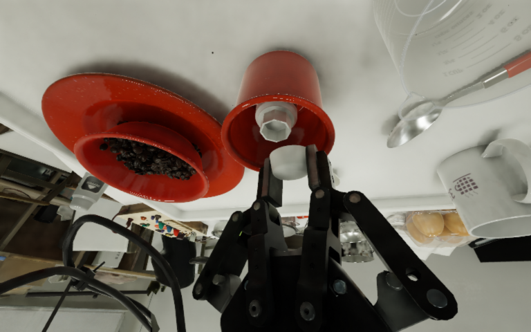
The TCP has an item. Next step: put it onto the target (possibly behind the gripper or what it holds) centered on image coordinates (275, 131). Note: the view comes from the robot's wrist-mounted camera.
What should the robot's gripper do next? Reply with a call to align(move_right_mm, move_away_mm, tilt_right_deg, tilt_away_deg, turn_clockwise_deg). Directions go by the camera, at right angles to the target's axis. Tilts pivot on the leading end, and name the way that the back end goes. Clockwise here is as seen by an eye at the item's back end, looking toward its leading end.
align(-12.0, -5.3, -7, -12, 0)
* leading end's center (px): (289, 155)
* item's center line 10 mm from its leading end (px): (291, 166)
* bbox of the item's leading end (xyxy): [269, 145, 310, 163]
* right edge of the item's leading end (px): (309, 153)
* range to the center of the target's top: 16.9 cm
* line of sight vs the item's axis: 64°
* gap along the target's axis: 20.9 mm
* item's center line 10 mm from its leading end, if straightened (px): (289, 165)
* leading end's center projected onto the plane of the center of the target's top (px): (289, 136)
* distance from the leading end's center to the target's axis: 13.1 mm
